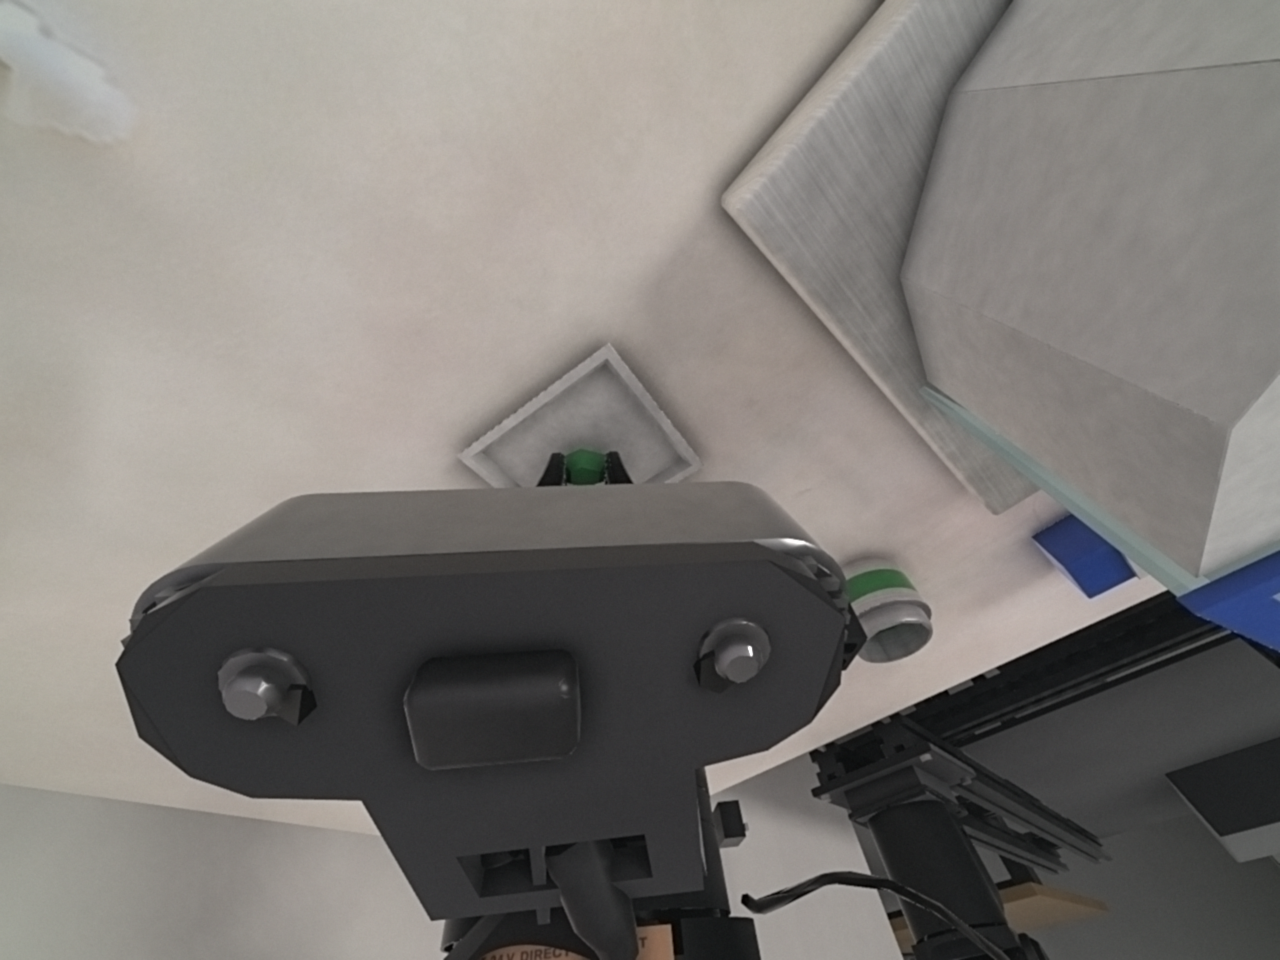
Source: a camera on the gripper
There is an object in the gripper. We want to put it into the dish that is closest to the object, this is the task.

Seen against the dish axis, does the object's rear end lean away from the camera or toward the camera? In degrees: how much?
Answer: 4° toward
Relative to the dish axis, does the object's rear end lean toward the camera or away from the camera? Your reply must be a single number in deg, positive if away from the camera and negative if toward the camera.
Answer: -4
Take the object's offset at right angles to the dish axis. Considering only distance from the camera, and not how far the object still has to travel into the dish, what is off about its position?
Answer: It is too close to the camera
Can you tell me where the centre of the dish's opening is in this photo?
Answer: [584, 461]
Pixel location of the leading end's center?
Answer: [585, 461]
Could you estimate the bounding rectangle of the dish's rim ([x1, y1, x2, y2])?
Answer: [470, 358, 692, 539]
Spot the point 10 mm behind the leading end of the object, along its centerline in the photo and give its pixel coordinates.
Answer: [584, 473]
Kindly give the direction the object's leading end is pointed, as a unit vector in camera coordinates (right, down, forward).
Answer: [-0.09, -0.54, 0.83]
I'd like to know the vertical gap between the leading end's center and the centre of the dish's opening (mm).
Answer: 4.6
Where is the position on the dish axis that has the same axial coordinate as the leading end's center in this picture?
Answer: [584, 467]
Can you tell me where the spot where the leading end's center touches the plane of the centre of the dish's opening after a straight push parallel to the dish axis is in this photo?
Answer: [585, 456]
